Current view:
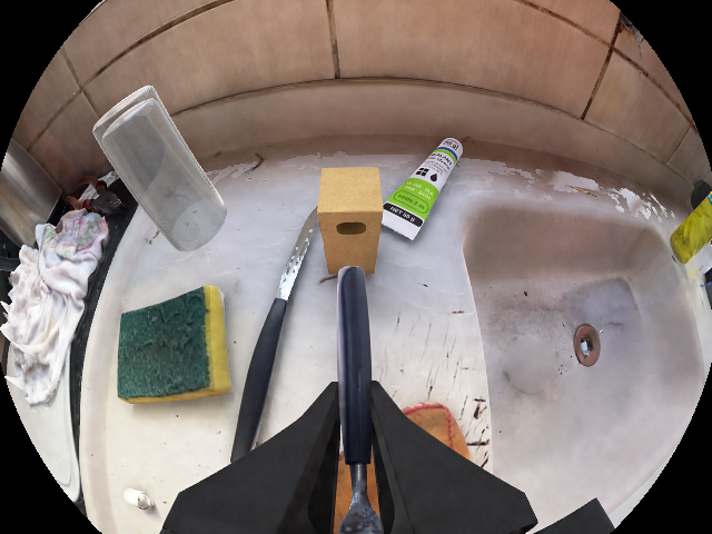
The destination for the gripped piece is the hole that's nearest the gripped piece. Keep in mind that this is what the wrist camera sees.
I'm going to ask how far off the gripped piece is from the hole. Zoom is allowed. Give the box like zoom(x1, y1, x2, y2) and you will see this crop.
zoom(240, 180, 460, 400)
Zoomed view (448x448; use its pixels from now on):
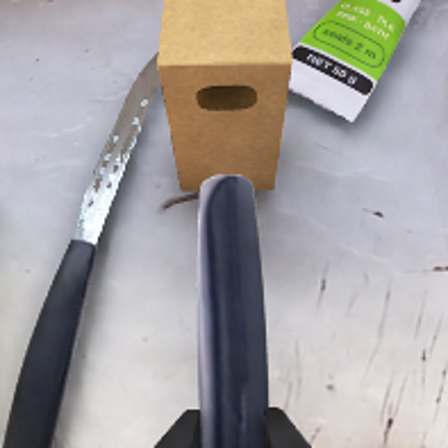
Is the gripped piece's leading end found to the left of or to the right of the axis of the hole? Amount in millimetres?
0 mm
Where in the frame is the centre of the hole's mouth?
x=226, y=98
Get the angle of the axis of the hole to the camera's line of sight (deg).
53°
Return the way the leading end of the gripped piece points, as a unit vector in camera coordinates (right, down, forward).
[-0.03, -0.87, 0.49]
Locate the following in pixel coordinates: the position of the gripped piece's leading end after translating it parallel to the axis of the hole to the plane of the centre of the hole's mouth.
x=225, y=93
